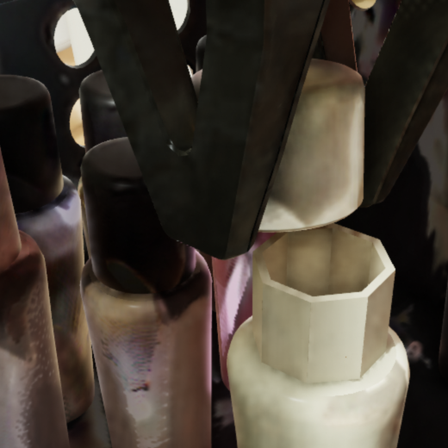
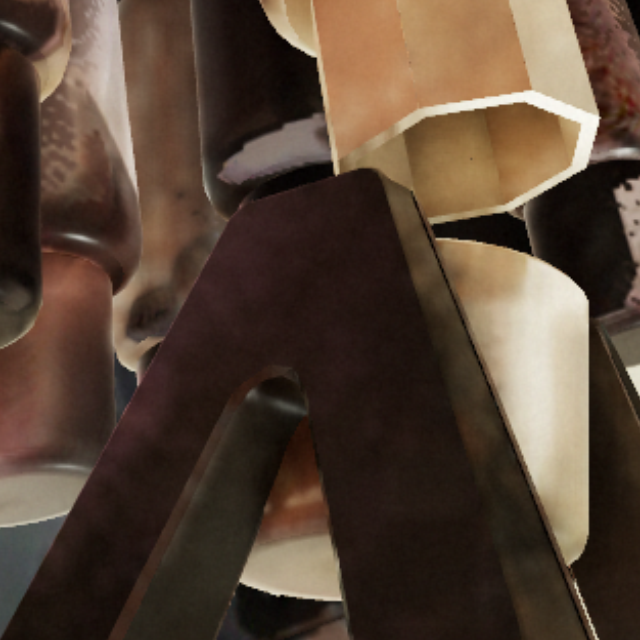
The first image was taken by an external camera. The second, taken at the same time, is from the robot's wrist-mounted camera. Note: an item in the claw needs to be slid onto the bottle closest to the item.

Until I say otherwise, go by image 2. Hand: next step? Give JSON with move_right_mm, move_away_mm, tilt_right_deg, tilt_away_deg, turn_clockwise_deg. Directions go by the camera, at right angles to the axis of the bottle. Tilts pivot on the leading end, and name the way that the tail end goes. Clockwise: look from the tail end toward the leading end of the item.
{"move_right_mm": 6.1, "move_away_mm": -6.0, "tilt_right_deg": 12, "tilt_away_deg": 3, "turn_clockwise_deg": 0}
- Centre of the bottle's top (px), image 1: (322, 260)
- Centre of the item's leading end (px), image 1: (275, 203)
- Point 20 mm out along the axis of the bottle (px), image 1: (329, 145)
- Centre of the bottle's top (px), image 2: (468, 164)
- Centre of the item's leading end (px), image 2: (419, 300)
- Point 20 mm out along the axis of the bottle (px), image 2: (523, 411)
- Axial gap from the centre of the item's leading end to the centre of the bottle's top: 7.9 mm
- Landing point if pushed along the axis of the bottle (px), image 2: (402, 210)
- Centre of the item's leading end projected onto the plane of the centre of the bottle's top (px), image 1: (274, 246)
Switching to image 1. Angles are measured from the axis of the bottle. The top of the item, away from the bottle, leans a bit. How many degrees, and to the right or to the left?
2.0° to the left
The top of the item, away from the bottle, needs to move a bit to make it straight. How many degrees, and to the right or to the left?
2.0° to the right
